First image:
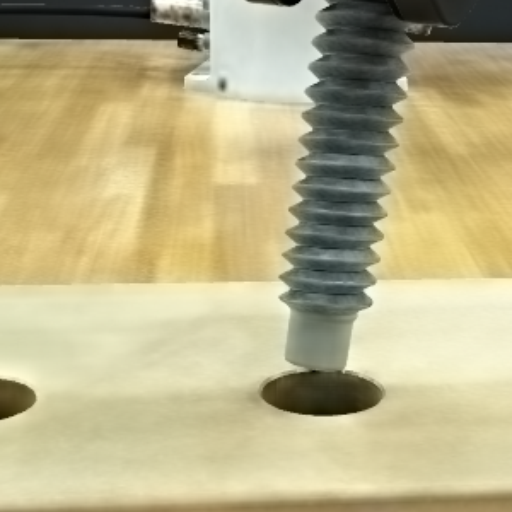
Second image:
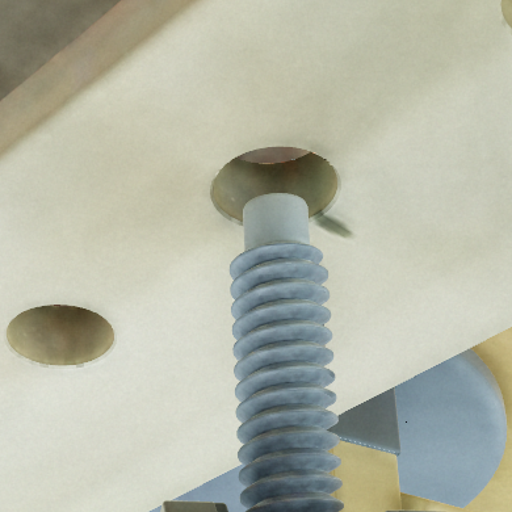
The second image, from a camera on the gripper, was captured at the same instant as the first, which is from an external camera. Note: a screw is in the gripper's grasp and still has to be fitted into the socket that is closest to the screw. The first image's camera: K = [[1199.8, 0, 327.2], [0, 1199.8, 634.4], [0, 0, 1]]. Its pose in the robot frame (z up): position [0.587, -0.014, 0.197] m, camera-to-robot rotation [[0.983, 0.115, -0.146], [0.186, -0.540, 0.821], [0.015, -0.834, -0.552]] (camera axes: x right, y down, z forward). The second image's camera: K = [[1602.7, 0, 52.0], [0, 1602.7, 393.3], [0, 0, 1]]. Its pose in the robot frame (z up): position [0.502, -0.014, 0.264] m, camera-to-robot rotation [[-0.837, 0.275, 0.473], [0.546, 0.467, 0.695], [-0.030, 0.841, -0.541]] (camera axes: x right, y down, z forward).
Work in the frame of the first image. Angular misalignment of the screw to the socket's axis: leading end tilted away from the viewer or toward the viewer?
toward

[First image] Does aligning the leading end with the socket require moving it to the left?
no

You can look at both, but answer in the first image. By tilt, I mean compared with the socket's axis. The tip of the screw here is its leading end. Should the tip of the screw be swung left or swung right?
It should be swung right.

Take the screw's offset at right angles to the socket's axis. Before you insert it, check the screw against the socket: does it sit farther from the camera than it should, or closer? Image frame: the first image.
Closer

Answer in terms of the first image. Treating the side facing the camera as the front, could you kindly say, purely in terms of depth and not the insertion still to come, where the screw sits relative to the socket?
In front of it
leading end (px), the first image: (314, 365)
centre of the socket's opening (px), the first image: (321, 391)
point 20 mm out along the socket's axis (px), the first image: (324, 218)
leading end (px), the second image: (274, 204)
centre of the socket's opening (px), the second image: (275, 189)
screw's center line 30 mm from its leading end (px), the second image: (288, 457)
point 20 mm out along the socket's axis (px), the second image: (283, 330)
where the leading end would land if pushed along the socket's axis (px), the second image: (273, 179)
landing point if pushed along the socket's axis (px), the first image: (314, 395)
